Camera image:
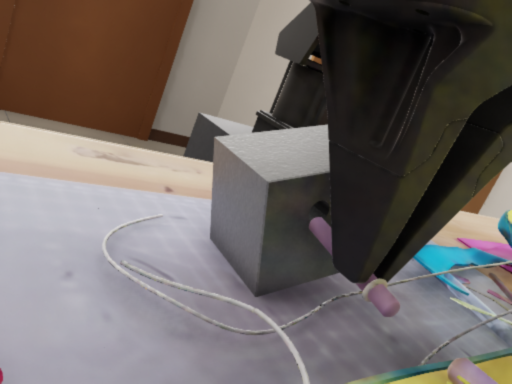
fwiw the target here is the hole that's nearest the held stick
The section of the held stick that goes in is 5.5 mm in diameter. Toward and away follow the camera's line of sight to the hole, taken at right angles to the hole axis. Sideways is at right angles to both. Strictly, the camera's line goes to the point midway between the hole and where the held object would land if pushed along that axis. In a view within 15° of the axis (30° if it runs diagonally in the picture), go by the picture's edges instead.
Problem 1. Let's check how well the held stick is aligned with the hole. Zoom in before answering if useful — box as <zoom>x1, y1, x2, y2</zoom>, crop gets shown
<zoom>250, 150, 350, 250</zoom>
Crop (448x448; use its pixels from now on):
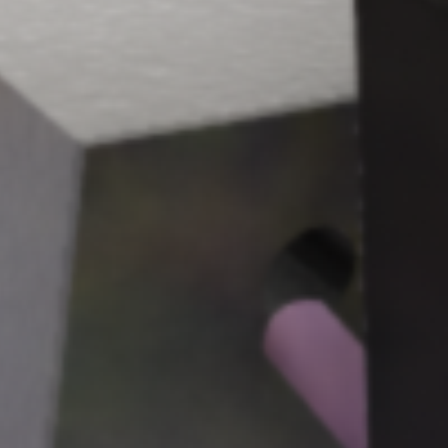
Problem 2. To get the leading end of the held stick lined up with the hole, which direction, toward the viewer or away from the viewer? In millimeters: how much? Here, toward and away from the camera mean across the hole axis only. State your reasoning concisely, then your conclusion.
Leading end at (290, 324), hole at (309, 276)
Gap along the axis ≈ 4.4 mm
Pushed straight in, it lands at (256, 296)
Its miss has a component of 28.4 px toward the viewer
Scale that way ≈ 9.21 px/mm
Offset = 28.4 / 9.21 = 3.1 mm
Answer: 3.1 mm away
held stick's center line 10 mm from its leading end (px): (365, 409)
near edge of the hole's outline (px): (279, 251)
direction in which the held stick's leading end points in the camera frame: [-0.42, -0.53, 0.74]
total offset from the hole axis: 4.7 mm
